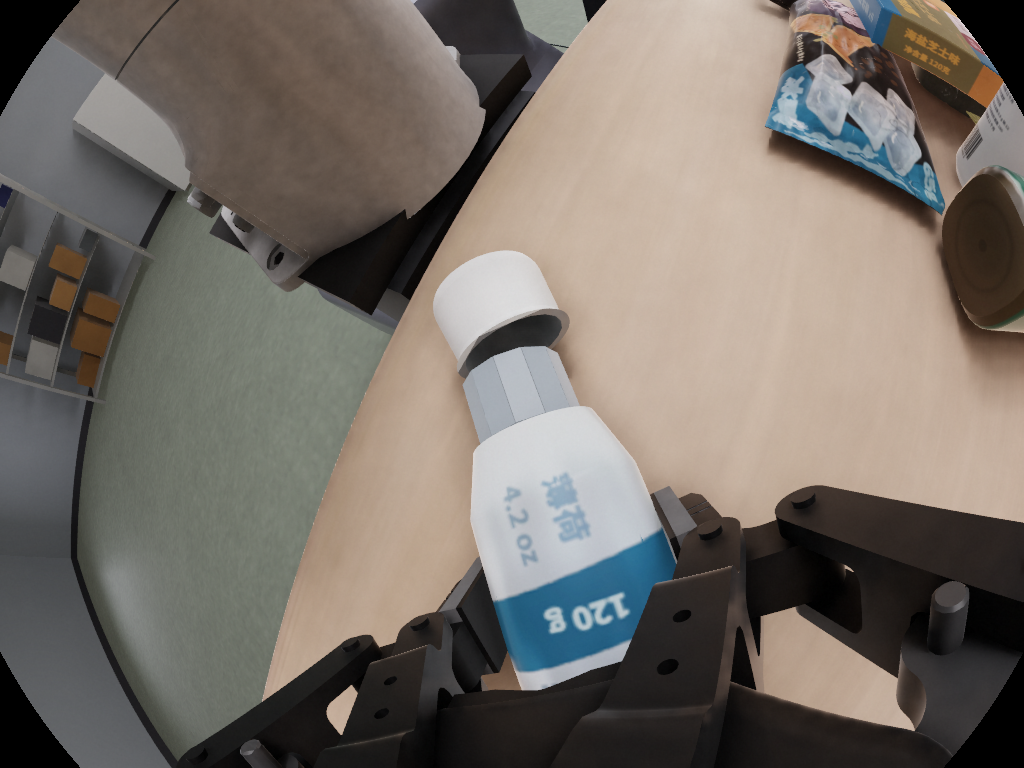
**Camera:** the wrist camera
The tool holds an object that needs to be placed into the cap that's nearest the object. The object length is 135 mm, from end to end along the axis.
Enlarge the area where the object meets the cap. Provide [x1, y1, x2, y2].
[270, 298, 740, 768]
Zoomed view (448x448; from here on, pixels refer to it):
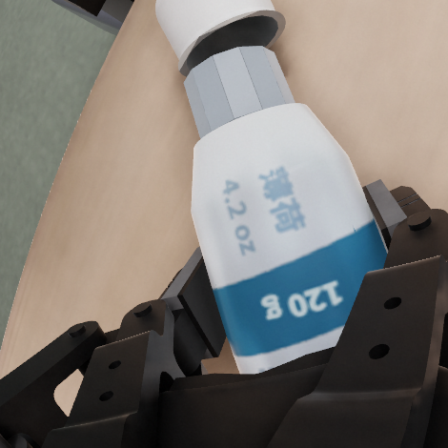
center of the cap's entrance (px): (233, 47)
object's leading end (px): (230, 72)
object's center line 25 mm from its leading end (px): (254, 139)
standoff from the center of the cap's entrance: 6.5 mm
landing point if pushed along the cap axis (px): (222, 56)
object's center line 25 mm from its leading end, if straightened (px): (262, 138)
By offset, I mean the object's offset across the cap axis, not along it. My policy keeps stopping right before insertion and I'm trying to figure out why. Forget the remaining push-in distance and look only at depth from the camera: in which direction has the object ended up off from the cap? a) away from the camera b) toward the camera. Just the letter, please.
a
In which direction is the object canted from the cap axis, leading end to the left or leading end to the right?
right
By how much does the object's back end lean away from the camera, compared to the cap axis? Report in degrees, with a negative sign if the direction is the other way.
-5
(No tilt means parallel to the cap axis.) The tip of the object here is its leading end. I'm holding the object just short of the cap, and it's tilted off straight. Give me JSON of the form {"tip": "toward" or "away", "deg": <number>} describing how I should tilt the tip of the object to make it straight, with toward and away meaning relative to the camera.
{"tip": "toward", "deg": 5}
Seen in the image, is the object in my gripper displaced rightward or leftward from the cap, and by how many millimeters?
Leftward, 4.8 mm
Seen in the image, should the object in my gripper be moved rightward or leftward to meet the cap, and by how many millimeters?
Rightward, 4.8 mm
